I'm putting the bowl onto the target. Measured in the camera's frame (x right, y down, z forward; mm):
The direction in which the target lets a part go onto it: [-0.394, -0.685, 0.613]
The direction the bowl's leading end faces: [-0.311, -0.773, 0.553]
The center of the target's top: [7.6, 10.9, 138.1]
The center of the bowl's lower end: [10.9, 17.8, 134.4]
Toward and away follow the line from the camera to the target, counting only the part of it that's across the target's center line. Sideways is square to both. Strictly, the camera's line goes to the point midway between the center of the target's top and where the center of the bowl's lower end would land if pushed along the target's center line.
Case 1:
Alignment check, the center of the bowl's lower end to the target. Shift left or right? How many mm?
0.6 mm right
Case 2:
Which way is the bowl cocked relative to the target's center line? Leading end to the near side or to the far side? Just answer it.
near side
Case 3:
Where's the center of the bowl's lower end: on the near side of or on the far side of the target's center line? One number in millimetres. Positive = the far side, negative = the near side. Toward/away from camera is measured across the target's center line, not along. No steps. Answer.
1.8
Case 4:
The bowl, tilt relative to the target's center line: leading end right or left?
right
